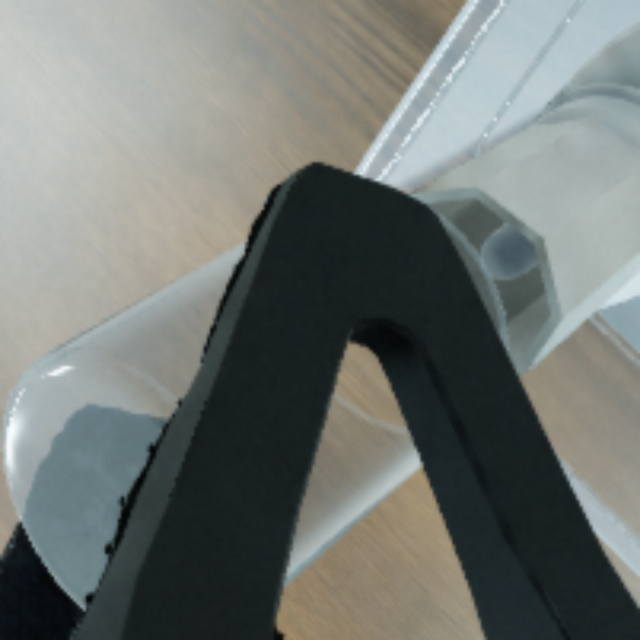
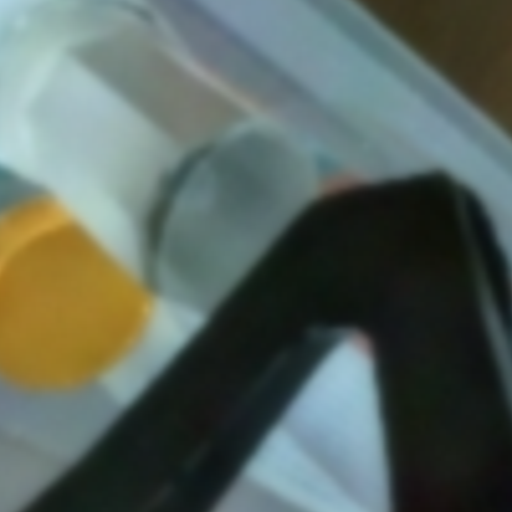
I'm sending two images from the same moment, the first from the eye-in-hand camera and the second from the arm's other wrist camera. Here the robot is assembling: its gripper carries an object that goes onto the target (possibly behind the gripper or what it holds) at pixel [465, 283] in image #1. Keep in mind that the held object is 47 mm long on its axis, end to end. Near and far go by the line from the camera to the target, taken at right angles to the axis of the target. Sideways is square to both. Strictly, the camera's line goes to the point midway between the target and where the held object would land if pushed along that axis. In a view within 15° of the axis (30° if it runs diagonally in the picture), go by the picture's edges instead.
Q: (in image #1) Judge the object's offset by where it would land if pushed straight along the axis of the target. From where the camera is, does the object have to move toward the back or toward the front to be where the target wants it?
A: front

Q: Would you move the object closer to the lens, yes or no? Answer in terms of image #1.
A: Yes

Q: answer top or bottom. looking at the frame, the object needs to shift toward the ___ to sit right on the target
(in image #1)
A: bottom

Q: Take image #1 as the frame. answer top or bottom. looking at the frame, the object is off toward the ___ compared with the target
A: top
